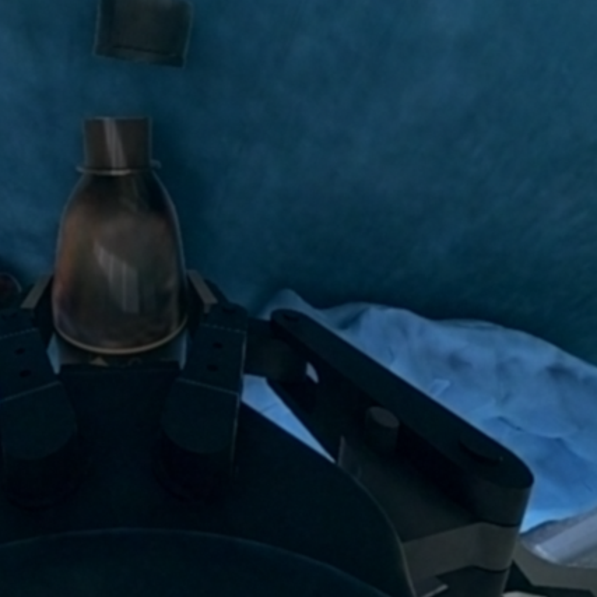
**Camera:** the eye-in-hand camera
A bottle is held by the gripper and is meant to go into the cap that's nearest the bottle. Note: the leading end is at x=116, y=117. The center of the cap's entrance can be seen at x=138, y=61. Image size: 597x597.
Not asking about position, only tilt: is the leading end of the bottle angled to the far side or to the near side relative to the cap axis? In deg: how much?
Far side, 8°
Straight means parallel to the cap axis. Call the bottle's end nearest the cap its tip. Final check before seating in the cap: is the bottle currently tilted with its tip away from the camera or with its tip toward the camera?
It is tilted with its tip 8° away from the camera.
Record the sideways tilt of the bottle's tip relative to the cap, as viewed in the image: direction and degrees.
Left, 9°
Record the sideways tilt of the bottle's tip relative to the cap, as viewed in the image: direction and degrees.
Left, 9°
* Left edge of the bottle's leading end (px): x=82, y=118
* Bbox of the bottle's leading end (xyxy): [82, 117, 151, 118]
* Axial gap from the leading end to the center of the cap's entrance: 19.4 mm
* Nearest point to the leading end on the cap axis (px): x=130, y=119
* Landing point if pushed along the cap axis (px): x=123, y=59
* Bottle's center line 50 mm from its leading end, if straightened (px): x=102, y=234
